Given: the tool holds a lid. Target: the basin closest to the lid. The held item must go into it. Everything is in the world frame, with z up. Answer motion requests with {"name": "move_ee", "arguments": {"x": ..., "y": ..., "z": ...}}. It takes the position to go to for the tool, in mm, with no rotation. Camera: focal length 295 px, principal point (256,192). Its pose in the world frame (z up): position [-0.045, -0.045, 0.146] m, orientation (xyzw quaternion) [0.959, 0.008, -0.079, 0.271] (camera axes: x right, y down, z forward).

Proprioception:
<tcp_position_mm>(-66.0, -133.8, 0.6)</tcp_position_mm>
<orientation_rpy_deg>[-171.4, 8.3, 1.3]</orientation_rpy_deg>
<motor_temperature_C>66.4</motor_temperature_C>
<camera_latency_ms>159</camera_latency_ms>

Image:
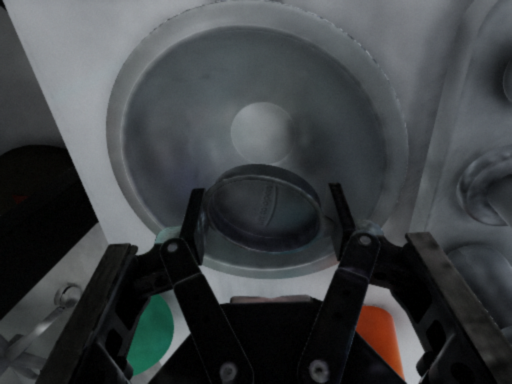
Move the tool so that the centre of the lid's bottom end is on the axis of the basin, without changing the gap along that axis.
{"name": "move_ee", "arguments": {"x": -77.2, "y": -121.1, "z": 0.6}}
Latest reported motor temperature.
66.4 C
